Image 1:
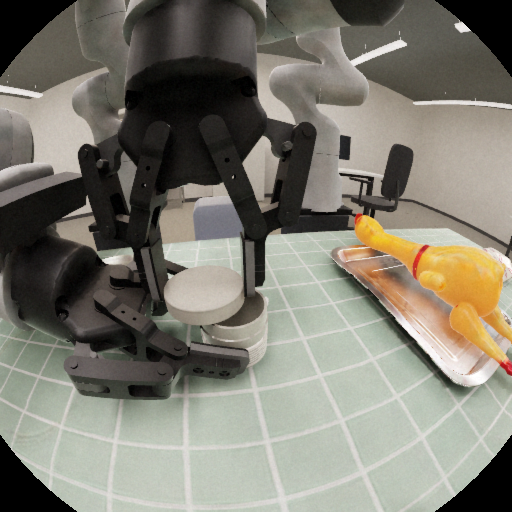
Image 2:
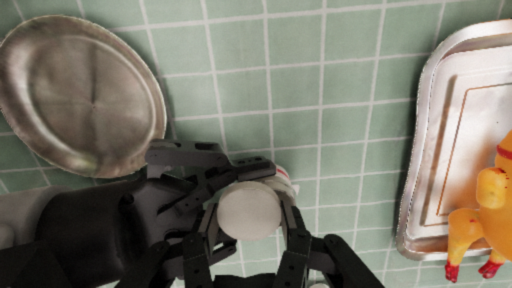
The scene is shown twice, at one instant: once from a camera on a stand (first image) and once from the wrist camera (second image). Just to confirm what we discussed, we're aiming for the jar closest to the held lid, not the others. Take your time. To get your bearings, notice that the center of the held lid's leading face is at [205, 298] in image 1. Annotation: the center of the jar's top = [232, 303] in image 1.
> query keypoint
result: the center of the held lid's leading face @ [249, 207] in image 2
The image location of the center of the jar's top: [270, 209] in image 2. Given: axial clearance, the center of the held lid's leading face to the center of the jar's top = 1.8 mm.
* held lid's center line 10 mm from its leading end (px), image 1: [203, 286]
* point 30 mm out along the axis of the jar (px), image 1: [229, 263]
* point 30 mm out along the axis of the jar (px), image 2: [273, 237]
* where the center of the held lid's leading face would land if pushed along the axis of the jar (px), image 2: [249, 206]
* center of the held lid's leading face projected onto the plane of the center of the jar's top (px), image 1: [205, 300]
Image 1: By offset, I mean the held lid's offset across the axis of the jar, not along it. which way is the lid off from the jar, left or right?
left
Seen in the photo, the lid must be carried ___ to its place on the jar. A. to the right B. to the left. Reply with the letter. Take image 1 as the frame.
A
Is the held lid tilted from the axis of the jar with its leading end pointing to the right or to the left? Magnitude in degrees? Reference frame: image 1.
right, 0.7°
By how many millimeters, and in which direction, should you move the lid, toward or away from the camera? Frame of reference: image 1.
6.4 mm toward the camera
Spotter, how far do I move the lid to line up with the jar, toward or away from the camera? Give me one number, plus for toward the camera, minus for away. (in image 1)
+6.4 mm
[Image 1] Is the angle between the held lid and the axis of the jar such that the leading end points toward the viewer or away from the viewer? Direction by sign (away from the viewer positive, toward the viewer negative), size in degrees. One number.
-1.4
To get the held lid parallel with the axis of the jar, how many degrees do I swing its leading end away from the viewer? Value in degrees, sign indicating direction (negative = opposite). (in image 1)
+1.4
